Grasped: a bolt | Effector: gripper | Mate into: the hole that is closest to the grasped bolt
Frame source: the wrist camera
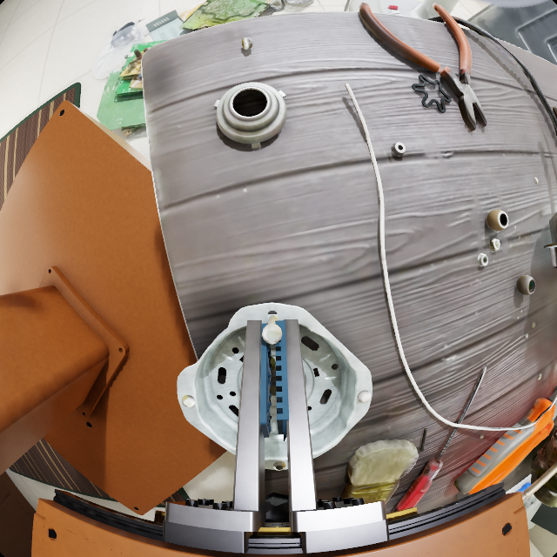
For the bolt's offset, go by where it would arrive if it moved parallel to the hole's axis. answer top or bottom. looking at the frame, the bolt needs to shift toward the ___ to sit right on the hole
top
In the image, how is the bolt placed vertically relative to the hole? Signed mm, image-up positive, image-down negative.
-1.6 mm
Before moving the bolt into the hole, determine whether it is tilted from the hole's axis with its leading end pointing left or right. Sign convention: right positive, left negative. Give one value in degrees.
1
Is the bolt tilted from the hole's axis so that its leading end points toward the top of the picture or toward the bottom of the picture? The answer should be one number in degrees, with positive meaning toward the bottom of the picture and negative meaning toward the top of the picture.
1
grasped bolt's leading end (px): (273, 319)
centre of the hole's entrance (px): (272, 315)
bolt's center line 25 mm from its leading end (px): (272, 334)
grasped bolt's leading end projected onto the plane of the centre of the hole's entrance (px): (273, 318)
